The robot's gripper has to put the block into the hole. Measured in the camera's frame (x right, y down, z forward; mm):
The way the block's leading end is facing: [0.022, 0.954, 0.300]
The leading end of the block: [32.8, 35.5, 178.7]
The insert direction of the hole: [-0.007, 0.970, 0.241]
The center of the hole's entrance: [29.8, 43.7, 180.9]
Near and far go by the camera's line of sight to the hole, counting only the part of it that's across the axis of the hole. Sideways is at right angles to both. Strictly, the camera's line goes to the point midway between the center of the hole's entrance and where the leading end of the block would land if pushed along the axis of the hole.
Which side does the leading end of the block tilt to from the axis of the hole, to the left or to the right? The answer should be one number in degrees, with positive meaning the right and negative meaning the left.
+1
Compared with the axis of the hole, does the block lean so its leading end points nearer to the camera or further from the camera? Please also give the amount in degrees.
Further, 4 deg
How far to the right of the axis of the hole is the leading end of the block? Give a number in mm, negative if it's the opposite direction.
+2.9
